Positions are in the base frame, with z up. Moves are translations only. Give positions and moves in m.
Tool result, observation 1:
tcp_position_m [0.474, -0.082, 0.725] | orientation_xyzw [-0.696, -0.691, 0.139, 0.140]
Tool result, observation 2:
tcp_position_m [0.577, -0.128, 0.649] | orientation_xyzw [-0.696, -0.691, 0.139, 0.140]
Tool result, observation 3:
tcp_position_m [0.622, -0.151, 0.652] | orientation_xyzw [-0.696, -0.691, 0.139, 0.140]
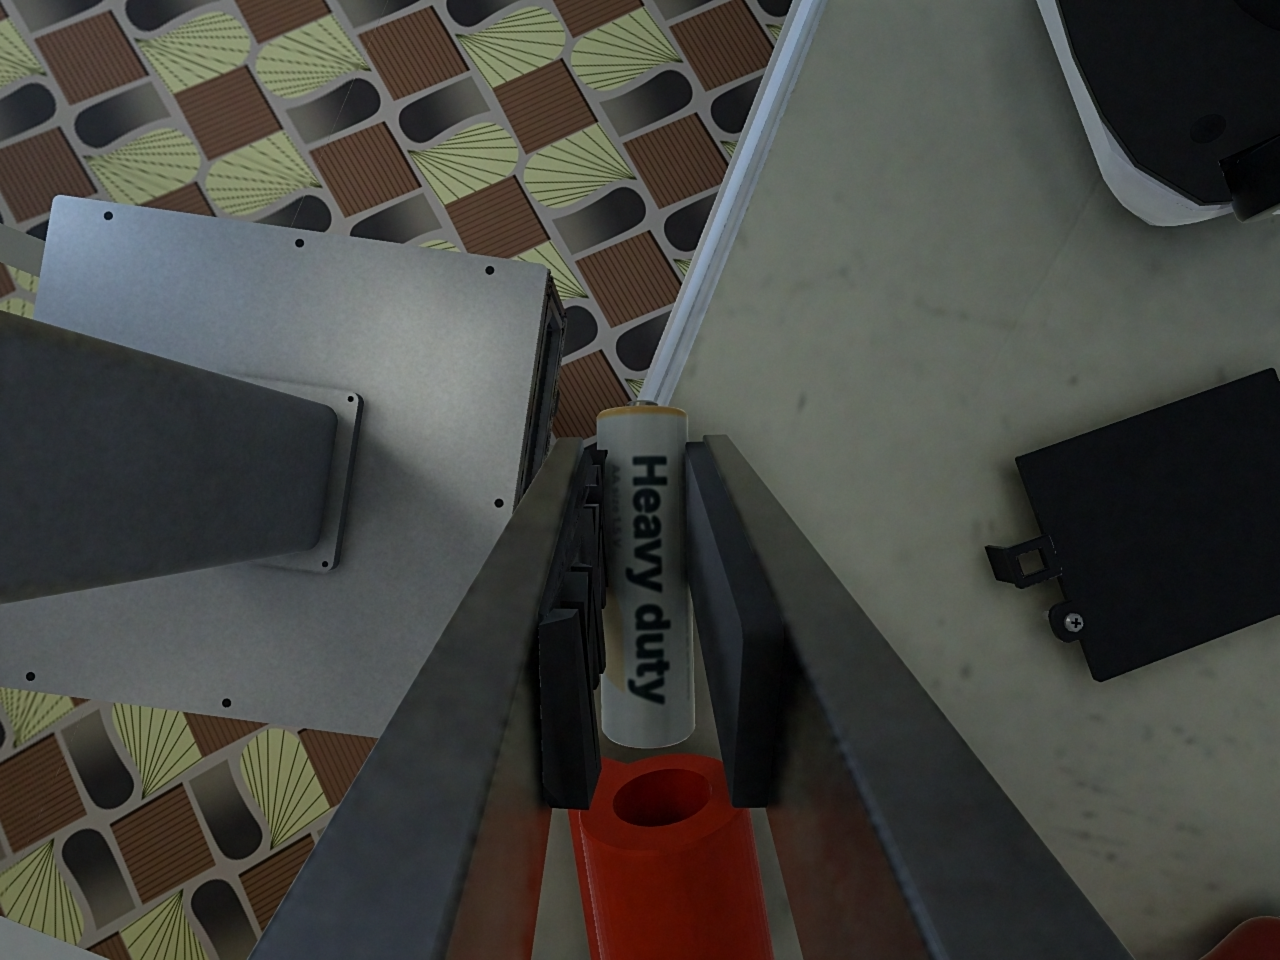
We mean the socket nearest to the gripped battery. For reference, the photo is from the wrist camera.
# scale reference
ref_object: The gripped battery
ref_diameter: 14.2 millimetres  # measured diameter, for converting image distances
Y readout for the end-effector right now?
-0.151 m

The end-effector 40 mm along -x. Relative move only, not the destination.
[-0.040, 0.000, 0.000]

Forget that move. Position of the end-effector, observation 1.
[0.474, -0.082, 0.725]
